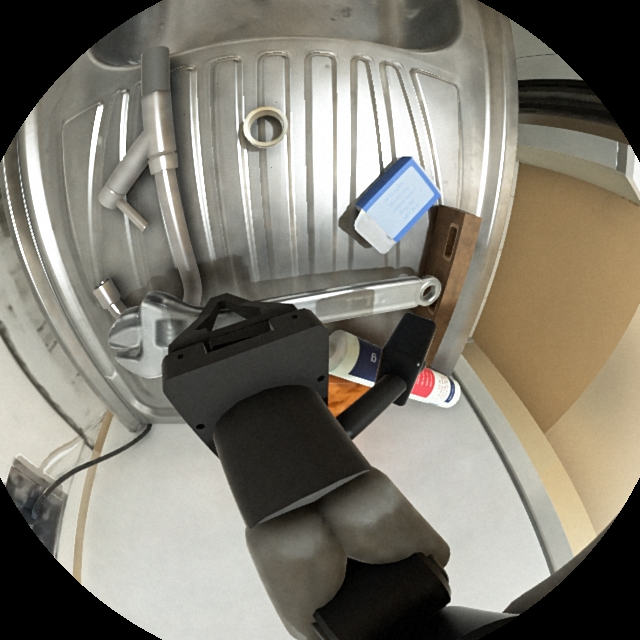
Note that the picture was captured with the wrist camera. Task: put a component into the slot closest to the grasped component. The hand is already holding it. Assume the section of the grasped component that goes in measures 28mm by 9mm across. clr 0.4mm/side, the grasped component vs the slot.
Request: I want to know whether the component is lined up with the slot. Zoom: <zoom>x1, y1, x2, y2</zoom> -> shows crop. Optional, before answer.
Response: <zoom>330, 200, 490, 360</zoom>
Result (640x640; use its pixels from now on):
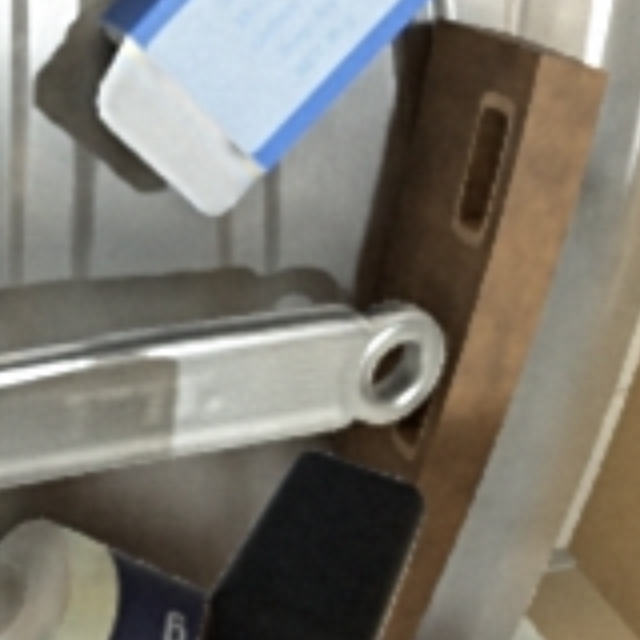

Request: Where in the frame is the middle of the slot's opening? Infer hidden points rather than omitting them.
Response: (419, 391)

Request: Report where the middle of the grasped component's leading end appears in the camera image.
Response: (434, 355)

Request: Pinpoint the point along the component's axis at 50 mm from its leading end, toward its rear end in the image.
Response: (257, 383)

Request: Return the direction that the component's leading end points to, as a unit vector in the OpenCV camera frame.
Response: [0.97, -0.17, 0.19]

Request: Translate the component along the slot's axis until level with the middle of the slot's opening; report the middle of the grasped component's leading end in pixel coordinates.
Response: (440, 355)

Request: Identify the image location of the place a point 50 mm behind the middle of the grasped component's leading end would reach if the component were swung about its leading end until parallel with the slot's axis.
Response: (252, 356)

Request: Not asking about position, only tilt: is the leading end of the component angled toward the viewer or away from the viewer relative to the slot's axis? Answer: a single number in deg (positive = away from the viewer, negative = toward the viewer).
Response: 2

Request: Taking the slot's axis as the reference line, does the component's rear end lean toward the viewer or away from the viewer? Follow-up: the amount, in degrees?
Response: toward, 2 deg

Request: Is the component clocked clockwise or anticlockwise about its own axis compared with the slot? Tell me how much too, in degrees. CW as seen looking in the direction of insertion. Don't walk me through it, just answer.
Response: clockwise, 1 deg

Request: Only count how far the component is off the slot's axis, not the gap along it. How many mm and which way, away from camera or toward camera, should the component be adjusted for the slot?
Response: 8.7 mm away from the camera.

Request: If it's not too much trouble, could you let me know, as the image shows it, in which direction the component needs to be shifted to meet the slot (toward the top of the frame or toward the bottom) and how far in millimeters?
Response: Toward the bottom of the frame, 8.6 mm

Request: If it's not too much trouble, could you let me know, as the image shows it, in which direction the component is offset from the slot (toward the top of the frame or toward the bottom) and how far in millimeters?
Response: Toward the top of the frame, 8.6 mm
